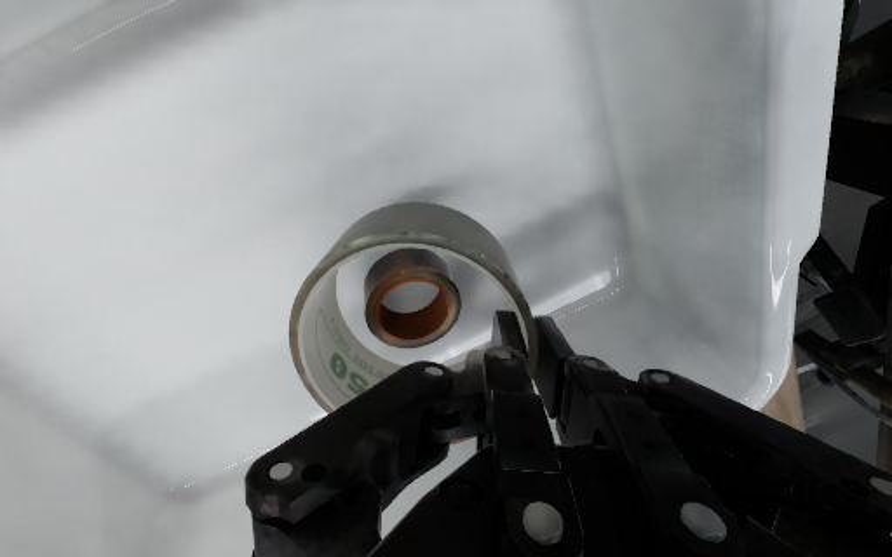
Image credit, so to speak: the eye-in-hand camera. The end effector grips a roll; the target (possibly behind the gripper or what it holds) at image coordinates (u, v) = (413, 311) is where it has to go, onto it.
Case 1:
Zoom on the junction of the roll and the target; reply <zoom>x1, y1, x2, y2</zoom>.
<zoom>280, 90, 580, 390</zoom>
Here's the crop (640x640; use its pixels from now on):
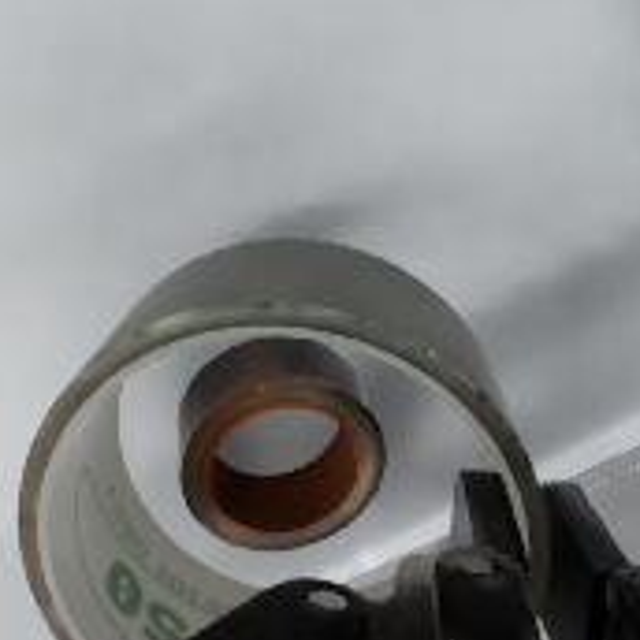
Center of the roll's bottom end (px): (301, 440)
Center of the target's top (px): (285, 472)
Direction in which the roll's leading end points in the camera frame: [0.00, -0.37, 0.93]
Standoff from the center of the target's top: 12.6 mm
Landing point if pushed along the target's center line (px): (293, 410)
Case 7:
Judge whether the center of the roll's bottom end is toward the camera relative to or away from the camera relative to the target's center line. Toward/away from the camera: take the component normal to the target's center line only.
Toward
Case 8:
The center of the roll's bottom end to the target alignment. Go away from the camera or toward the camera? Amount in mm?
Away, 15.7 mm
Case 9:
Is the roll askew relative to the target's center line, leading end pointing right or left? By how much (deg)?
Right, 9 deg
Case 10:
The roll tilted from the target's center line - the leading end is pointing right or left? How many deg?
Right, 9 deg
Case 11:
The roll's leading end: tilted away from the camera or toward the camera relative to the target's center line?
Away
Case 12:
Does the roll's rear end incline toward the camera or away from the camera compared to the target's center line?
Toward
